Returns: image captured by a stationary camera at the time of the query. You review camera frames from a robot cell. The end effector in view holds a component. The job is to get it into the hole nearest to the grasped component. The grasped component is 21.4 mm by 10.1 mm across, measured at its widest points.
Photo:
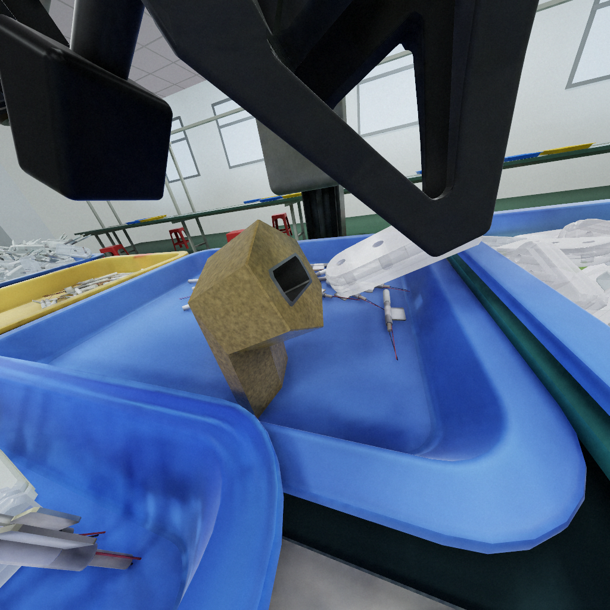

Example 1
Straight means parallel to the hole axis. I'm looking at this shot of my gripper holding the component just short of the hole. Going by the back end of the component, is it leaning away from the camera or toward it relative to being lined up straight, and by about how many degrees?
Away from the camera, 4°

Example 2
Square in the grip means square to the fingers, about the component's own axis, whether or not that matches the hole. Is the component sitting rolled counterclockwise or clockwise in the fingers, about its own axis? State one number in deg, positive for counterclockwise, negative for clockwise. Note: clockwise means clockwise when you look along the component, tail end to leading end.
13

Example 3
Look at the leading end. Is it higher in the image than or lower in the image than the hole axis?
lower

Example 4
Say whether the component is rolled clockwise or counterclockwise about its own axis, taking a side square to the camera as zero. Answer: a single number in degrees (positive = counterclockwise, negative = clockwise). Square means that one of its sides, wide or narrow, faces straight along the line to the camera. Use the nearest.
27

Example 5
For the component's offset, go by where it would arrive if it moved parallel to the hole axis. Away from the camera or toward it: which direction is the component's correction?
Toward the camera.

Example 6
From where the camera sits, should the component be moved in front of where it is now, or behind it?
in front

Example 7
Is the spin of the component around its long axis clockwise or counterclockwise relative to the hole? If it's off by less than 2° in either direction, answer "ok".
counterclockwise

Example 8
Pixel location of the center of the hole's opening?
x=293, y=276

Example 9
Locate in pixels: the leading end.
x=329, y=280

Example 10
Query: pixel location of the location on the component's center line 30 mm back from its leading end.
x=405, y=244

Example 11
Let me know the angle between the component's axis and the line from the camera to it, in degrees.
74°

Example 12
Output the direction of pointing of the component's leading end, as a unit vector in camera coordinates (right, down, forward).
[-0.83, 0.36, 0.42]

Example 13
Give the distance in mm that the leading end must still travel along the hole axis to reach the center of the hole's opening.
8.3 mm

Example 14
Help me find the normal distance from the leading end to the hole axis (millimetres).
13.2 mm

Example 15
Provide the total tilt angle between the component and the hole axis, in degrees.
4°
